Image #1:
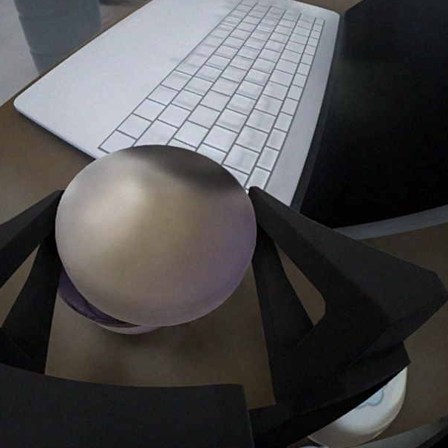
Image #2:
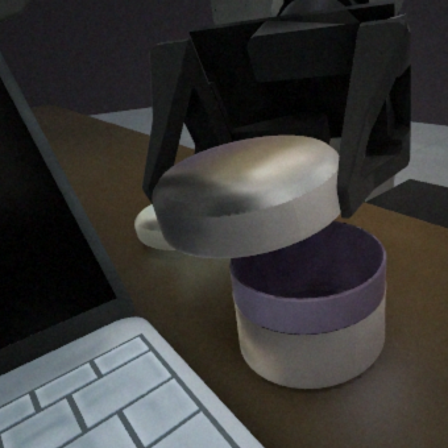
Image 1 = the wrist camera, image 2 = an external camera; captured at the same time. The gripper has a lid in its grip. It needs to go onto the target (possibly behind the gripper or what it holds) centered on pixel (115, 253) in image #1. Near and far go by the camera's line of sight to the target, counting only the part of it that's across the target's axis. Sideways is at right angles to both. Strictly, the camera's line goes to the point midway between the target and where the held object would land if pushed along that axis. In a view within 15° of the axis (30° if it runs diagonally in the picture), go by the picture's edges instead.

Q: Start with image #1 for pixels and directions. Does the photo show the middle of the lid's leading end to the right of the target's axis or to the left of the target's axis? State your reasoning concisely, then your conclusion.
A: Leading end at [155, 235], target at [115, 253]
Gap along the axis ≈ 19.2 mm
Pushed straight on, it lands at [159, 252]
Its miss has a component of 41.2 px to the right
Scale that way ≈ 2.31 px/mm
Offset = 41.2 / 2.31 = 17.8 mm
So: right
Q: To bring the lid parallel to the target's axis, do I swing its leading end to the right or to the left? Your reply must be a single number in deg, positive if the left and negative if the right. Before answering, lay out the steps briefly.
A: Leading end at [155, 235]
10 mm back along its center line: [155, 222]
If it were straight, that would be at [153, 225]
The difference has a component of 3.4 px to the right
At about 2.87 px/mm, that's 3.4 / 2.87 = 1.2 mm
Its tail end leans asin(1.2 / 10) = 7° that way, so its leading end points to the left
So: -7
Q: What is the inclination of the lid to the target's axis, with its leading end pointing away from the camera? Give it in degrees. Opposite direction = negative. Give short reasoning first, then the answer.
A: Leading end at [155, 235]
10 mm back along its center line: [155, 222]
If it were straight, that would be at [153, 225]
The difference has a component of 1.6 px further from the camera
At about 2.58 px/mm, that's 1.6 / 2.58 = 0.6 mm
Its tail end leans asin(0.6 / 10) = 3° that way, so its leading end points nearer to the camera
So: -3
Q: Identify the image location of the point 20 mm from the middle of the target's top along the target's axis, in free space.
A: [105, 236]
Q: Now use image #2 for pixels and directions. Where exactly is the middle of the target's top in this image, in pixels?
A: [308, 252]
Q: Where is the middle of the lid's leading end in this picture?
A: [258, 206]
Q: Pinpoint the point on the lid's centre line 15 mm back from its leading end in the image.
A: [248, 171]
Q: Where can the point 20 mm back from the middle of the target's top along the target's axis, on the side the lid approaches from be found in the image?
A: [305, 206]
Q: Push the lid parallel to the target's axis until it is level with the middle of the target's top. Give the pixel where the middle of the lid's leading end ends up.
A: [263, 249]
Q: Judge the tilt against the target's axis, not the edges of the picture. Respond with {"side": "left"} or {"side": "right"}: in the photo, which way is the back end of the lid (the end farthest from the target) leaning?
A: {"side": "left"}
